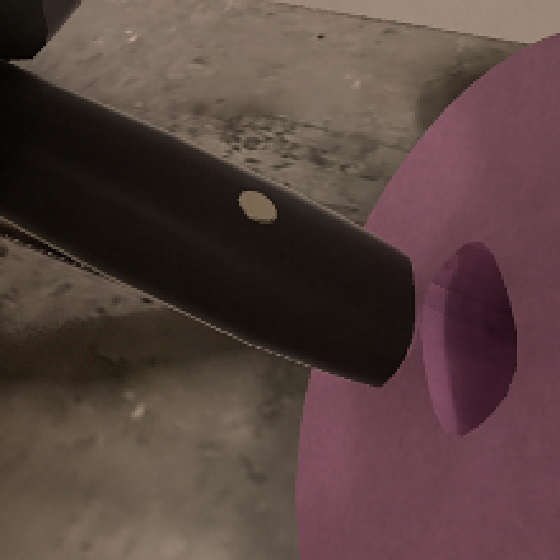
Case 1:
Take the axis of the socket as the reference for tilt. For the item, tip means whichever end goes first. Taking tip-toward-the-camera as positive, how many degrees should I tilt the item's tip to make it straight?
-8 degrees

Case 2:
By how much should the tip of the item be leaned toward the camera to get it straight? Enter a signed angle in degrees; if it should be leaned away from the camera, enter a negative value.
-8°

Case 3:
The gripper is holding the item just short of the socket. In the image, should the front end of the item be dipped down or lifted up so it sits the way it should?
up

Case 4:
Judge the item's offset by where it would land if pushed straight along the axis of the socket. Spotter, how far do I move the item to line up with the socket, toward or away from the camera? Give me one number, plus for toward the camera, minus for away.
+1 mm

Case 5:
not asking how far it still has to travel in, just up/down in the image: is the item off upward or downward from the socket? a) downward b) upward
a
